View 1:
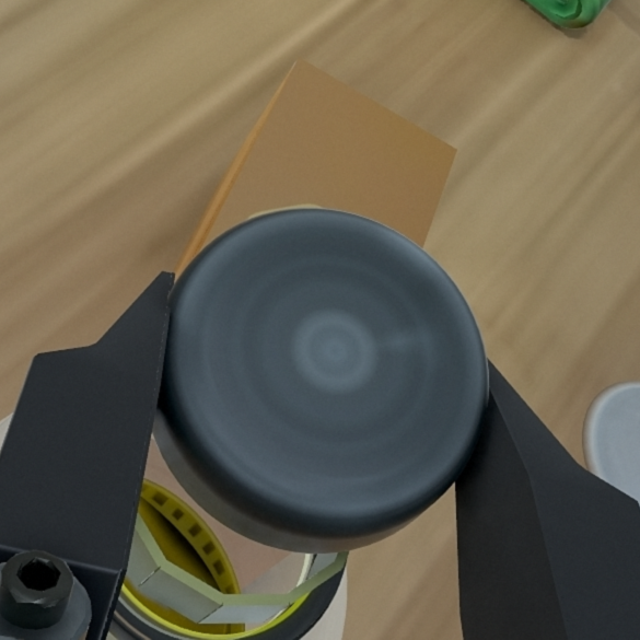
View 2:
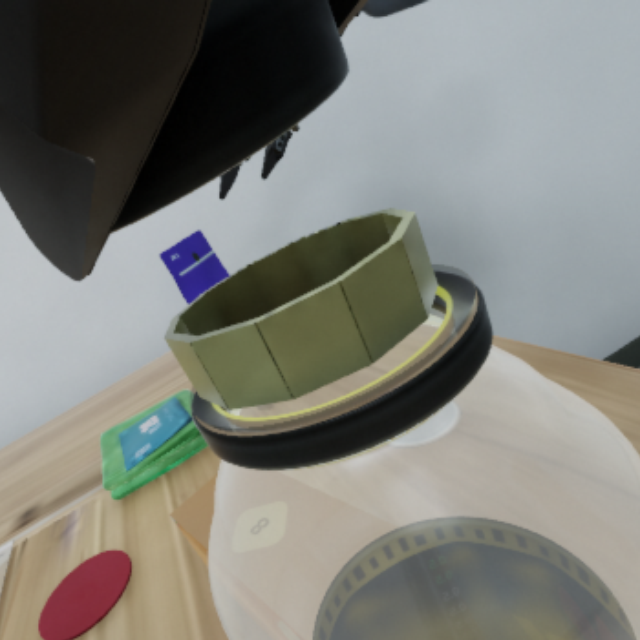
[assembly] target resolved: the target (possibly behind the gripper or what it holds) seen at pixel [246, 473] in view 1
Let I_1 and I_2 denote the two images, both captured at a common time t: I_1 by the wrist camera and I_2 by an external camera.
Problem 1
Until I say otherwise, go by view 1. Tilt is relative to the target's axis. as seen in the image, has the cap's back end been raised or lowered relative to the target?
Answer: it's been lowered.
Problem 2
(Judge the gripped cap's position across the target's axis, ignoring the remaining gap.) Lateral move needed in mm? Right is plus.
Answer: -2 mm
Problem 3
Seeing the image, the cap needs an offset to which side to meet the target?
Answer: The left
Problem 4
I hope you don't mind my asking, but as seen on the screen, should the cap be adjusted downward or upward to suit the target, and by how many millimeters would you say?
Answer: Downward, 6 mm
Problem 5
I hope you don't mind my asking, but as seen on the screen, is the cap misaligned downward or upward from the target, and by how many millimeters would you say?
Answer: Upward, 6 mm
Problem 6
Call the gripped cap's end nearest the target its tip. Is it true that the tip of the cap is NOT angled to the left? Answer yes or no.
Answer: yes
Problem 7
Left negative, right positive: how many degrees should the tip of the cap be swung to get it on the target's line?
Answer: -9°
